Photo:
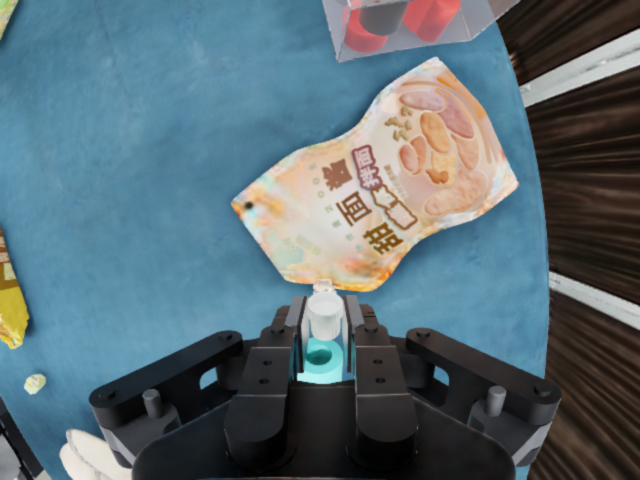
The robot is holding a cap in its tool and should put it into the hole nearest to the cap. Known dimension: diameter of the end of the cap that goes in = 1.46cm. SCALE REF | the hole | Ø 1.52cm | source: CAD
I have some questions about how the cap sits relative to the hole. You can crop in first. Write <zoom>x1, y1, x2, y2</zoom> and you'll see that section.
<zoom>270, 270, 400, 400</zoom>
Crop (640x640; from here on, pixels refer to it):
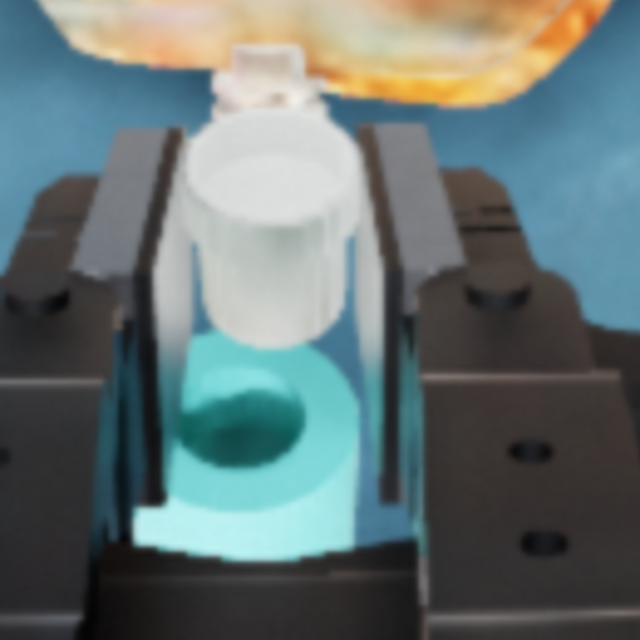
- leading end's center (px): (274, 298)
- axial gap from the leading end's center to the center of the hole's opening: 23.4 mm
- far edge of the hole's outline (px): (238, 366)
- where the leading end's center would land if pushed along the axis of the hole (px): (274, 435)
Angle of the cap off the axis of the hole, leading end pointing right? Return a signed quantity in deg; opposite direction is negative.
+0.9
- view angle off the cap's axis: 42.8°
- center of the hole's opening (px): (238, 417)
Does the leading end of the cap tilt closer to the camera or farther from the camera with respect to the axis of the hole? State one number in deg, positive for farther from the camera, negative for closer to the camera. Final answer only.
-0.3
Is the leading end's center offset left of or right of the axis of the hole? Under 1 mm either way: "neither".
right
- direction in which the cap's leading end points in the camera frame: [0.03, 0.86, 0.52]
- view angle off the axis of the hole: 38.3°
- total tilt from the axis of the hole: 1.0°
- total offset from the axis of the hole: 4.9 mm
